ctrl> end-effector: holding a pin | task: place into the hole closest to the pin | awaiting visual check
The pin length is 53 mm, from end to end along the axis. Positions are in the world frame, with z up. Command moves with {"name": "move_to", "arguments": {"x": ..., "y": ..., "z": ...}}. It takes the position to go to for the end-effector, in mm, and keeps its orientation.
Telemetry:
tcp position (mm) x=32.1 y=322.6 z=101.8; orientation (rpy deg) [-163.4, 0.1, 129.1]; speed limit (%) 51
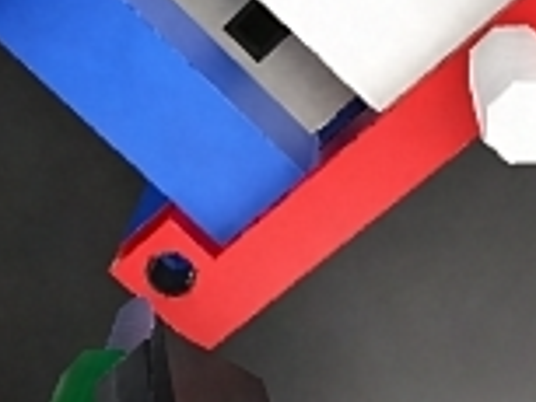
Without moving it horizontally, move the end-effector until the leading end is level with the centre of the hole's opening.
{"name": "move_to", "arguments": {"x": 32.1, "y": 322.6, "z": 82.3}}
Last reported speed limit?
51%
